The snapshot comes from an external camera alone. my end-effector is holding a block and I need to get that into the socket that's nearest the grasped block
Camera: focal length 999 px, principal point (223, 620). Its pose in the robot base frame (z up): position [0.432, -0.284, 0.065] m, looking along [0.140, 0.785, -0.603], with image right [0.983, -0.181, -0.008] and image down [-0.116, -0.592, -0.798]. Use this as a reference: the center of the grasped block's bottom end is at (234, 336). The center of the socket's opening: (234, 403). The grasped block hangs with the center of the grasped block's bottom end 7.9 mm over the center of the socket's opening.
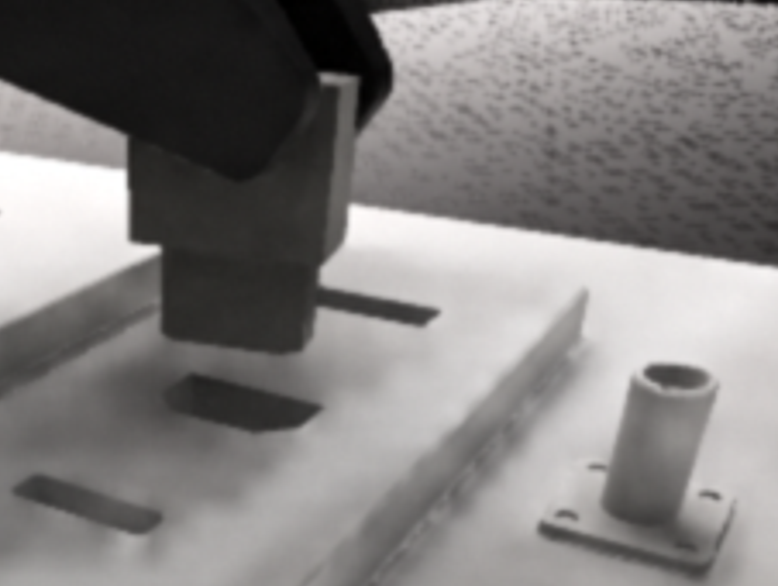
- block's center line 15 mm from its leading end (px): (241, 194)
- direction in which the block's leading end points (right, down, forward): [-0.04, 0.84, 0.55]
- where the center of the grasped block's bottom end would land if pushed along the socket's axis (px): (234, 402)
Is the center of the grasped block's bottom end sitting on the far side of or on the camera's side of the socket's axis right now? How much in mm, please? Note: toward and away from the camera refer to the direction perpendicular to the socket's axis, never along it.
far side, 0.4 mm
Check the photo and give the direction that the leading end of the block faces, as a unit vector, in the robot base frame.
[-0.06, -0.06, -1.00]
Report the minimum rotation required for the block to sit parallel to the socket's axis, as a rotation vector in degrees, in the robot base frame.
[3, -4, 0]
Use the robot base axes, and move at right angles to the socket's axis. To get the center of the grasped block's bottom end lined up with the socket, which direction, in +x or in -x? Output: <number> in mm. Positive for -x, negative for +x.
0.1
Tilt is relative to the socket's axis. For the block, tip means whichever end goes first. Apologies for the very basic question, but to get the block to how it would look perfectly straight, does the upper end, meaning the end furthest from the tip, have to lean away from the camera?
No
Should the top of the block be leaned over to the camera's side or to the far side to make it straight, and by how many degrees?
To the camera's side, 3.8 degrees.
